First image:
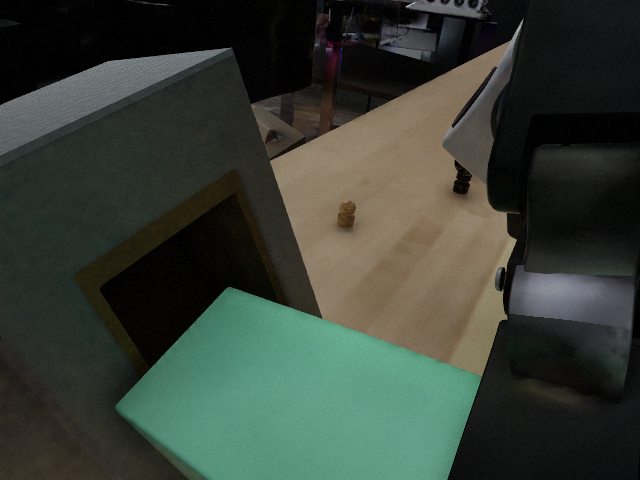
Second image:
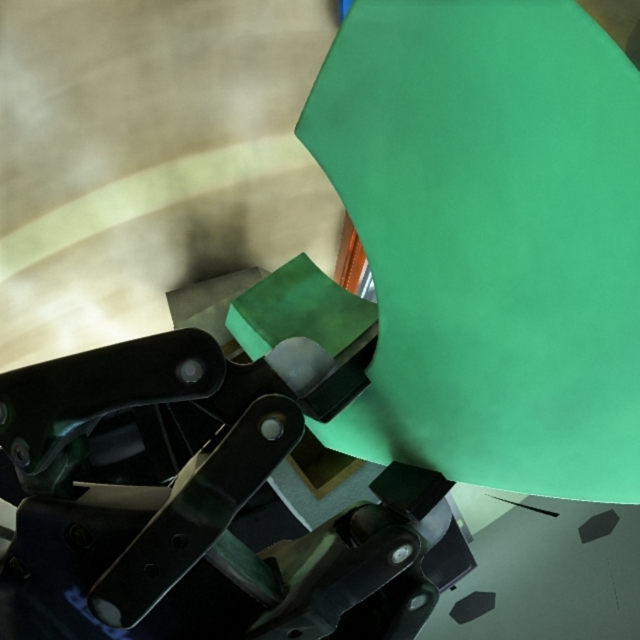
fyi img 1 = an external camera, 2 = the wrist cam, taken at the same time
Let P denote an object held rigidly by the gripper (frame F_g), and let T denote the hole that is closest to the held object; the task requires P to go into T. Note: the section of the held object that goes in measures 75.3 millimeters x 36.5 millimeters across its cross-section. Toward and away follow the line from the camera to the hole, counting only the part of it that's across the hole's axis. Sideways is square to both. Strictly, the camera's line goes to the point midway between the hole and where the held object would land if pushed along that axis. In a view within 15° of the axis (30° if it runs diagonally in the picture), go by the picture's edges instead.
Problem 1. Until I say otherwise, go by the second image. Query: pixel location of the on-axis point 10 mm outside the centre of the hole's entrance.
[310, 404]
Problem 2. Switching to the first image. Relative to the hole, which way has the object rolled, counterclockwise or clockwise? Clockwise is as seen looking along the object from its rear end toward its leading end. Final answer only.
counterclockwise
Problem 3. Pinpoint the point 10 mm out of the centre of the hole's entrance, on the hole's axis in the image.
[258, 366]
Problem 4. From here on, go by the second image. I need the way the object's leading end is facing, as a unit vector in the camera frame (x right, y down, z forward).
[-0.34, 0.24, 0.91]
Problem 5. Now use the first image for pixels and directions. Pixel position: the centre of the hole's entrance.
[233, 353]
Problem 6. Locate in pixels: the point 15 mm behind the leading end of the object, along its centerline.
[281, 449]
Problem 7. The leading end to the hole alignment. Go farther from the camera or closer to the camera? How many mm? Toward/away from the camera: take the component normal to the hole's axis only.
12 mm closer
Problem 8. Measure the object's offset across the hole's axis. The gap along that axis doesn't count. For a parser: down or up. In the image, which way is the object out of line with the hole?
down
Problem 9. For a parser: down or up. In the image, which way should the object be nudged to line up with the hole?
up
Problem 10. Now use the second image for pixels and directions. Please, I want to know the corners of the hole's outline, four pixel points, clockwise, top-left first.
[224, 356], [292, 316], [374, 443], [316, 491]
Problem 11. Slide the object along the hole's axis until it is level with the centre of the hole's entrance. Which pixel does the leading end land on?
[300, 365]
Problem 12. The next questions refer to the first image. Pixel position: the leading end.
[241, 425]
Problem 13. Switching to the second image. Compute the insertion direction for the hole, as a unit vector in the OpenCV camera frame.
[-0.35, 0.24, 0.90]
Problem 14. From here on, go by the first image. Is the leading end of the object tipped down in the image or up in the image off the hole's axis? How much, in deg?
1 degree down
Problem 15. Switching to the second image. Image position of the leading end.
[302, 364]
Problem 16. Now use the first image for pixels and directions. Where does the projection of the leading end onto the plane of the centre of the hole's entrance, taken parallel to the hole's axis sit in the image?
[230, 418]
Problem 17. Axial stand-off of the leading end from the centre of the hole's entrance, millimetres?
4 mm
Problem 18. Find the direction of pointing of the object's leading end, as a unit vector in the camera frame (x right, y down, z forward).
[-0.77, -0.18, 0.61]
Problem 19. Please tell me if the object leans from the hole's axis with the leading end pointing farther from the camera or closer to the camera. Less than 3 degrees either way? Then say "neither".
neither
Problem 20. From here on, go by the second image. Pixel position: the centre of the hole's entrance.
[304, 404]
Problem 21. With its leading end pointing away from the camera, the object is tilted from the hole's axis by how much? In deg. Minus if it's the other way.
1
